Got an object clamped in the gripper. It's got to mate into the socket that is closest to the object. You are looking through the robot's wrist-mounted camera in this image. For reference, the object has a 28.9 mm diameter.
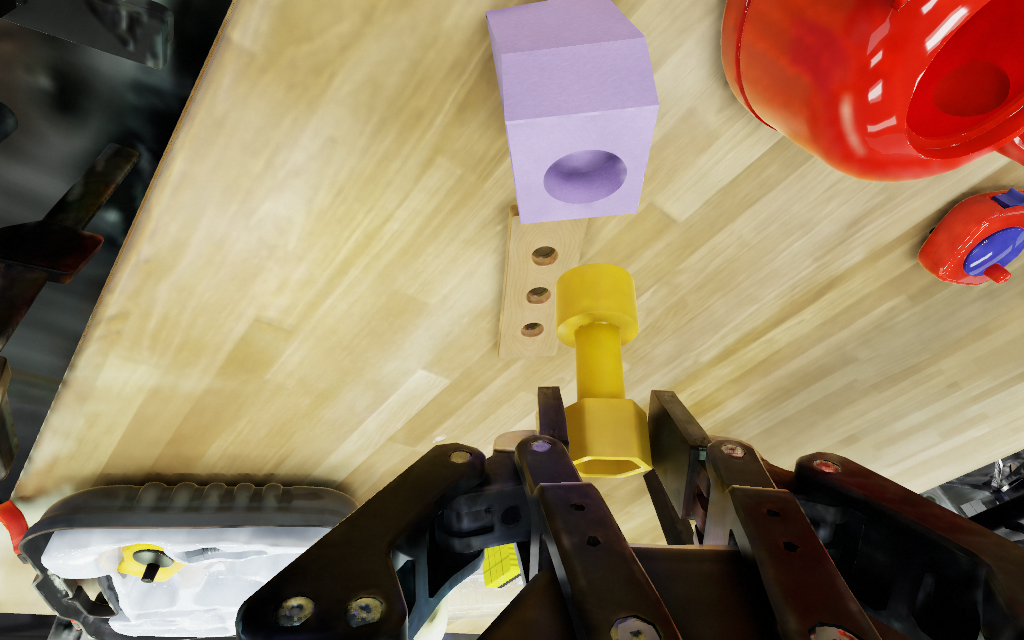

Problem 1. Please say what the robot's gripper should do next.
Swing the object's rear end 3° right and 7° away from the camera, pivoting on its leading end. Move the object 1 mm right and 16 mm towards the camera. Then guide it straight in.
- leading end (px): [594, 285]
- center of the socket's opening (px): [584, 178]
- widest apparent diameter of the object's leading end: 79 px
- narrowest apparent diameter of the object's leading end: 43 px
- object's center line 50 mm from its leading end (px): [602, 417]
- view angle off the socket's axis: 53°
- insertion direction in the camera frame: [-0.04, -0.92, 0.39]
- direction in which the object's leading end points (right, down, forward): [0.03, -0.87, 0.49]
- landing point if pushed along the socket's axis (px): [584, 204]
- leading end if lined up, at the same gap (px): [595, 264]
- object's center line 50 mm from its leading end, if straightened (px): [610, 421]
